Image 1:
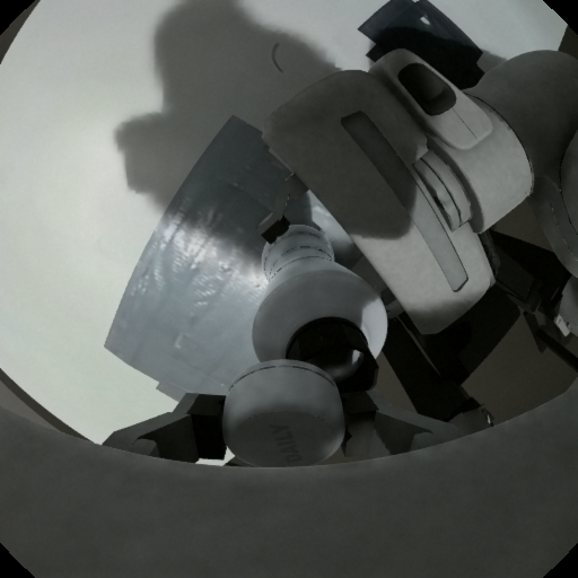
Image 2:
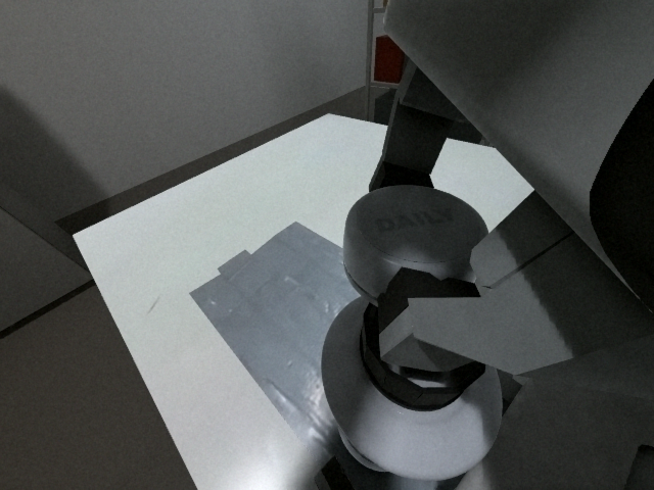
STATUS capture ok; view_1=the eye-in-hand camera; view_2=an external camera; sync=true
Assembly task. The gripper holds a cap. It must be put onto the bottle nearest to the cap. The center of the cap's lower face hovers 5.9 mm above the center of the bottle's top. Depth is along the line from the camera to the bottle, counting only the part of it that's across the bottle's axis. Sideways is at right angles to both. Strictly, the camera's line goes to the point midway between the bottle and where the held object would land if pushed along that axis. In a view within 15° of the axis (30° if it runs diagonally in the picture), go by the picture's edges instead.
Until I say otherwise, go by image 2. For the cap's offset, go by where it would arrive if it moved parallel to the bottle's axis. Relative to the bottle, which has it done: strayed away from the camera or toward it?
away
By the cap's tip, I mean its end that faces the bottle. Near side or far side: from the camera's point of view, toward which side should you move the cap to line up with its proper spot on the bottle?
Near side
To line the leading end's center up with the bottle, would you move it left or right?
Right
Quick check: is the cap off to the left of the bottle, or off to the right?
It's off to the left.
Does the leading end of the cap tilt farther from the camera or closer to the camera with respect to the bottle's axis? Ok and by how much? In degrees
1° closer
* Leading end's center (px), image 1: (282, 402)
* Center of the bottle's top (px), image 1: (335, 381)
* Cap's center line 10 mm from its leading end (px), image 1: (283, 423)
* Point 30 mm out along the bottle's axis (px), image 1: (354, 447)
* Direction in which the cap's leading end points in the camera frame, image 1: [-0.04, -0.37, 0.93]
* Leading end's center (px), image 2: (403, 261)
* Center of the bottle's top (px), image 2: (422, 326)
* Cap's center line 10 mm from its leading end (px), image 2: (408, 240)
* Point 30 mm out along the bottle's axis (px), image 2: (455, 262)
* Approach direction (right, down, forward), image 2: [0.08, 0.68, 0.73]
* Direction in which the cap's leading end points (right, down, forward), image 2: [0.07, 0.70, 0.71]
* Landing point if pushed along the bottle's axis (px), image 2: (400, 272)
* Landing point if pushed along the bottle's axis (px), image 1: (282, 391)
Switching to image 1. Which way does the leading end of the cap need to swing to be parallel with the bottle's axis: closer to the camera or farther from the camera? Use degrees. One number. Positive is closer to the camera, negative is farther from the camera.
1
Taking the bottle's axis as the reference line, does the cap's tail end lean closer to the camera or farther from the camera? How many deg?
1° closer
